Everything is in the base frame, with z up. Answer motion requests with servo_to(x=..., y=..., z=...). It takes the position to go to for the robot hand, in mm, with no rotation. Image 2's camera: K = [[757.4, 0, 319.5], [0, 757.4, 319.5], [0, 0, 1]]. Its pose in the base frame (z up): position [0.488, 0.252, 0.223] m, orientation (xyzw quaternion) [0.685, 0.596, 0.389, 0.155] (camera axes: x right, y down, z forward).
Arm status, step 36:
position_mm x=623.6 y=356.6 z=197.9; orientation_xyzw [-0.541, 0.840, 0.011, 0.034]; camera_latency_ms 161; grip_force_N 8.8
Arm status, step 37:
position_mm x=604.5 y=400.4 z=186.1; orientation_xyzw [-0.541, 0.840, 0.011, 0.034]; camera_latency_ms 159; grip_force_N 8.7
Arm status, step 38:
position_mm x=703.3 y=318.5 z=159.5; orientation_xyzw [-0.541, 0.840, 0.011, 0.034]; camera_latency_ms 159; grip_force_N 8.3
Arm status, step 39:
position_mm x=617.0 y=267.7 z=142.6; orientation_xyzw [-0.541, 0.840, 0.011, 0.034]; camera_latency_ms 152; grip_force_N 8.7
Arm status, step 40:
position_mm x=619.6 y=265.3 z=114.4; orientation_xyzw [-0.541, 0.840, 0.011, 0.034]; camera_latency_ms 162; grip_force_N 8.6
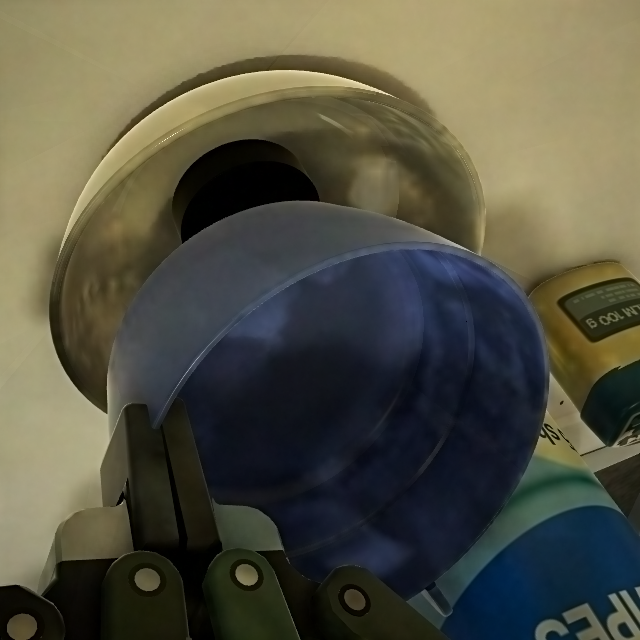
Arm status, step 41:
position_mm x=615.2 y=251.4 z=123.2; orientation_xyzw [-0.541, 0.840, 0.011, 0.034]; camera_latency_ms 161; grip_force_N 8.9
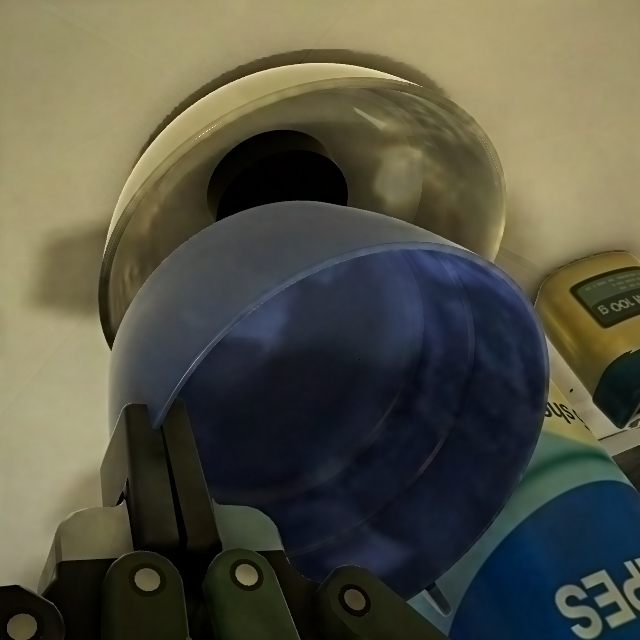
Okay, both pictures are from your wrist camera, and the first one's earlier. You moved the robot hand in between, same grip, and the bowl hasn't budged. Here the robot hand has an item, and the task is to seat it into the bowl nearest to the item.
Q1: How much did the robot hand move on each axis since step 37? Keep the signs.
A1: x=10.7 y=-149.0 z=-62.9
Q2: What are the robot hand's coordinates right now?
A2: x=615.2 y=251.4 z=123.2
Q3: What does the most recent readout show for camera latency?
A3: 161 ms
